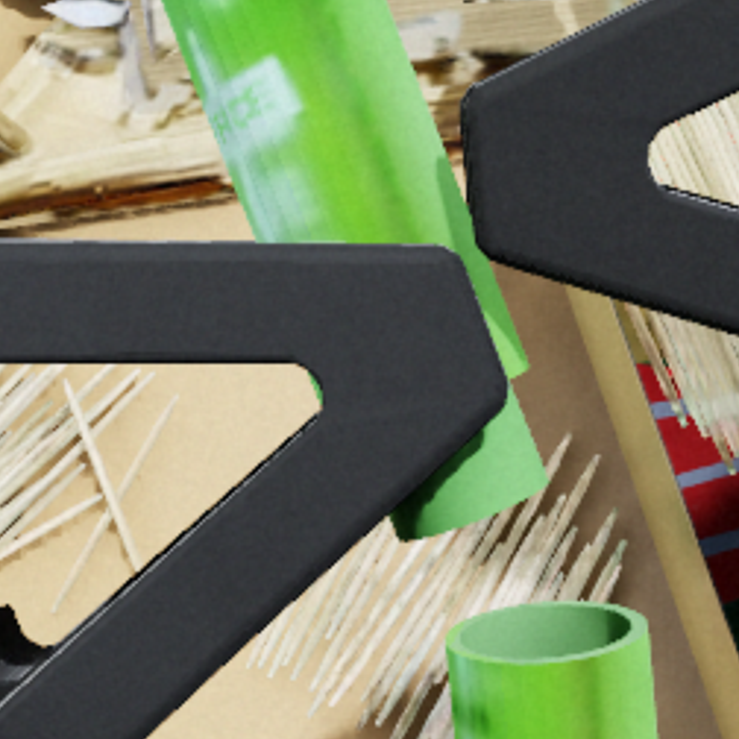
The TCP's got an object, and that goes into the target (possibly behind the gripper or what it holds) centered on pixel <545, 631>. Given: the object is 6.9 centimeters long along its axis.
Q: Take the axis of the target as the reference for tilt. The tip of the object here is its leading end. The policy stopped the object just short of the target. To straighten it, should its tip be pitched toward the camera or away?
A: Its tip should be pitched away from the camera.

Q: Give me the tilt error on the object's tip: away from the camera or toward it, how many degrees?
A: Toward the camera, 5°

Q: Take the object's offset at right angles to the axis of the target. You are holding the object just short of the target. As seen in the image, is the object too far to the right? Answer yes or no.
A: No

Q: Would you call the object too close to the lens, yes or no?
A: Yes

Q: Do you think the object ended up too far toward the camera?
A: Yes

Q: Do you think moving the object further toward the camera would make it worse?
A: Yes

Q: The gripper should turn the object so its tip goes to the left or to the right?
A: So the tip goes to the left.

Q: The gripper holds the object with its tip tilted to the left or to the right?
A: The tip is tilted to the right.

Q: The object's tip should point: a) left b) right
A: a
